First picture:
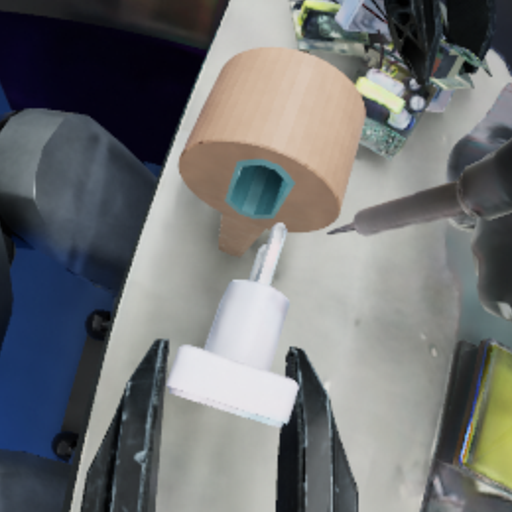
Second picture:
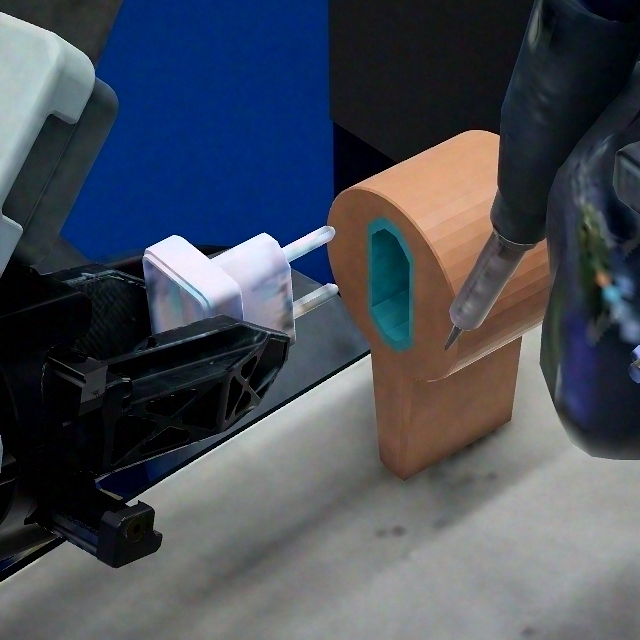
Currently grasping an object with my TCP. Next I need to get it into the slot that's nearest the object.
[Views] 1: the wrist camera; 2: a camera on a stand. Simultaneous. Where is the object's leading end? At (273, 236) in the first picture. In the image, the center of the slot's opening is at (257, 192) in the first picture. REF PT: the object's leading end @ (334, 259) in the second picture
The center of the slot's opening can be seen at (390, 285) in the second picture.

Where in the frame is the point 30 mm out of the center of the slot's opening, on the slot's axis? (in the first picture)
(229, 271)
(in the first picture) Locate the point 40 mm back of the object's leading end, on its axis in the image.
(228, 376)
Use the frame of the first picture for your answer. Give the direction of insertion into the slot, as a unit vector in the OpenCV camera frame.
[0.30, -0.93, 0.20]
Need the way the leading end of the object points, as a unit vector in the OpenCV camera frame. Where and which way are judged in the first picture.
[0.30, -0.94, 0.17]
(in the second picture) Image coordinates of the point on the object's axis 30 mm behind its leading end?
(240, 309)
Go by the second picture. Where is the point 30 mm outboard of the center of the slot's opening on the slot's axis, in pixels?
(302, 331)
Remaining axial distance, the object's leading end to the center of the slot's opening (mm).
24 mm
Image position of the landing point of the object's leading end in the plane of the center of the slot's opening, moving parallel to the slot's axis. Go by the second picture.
(407, 222)
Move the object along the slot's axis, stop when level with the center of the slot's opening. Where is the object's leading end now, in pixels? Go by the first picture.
(297, 164)
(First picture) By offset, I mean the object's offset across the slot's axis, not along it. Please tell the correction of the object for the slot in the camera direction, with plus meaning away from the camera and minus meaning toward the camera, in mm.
+25 mm
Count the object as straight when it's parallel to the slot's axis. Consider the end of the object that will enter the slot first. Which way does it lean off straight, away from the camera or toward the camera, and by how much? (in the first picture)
Toward the camera, 2°
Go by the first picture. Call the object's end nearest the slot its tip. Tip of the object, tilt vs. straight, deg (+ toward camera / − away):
2°
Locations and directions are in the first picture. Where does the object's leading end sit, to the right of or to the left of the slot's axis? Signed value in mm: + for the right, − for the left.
9
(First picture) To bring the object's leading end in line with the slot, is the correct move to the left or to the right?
Left
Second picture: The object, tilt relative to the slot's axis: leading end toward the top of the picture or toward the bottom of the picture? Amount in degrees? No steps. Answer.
Up, 1°
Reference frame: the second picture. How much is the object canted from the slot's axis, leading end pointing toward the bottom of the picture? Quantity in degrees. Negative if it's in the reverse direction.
-1
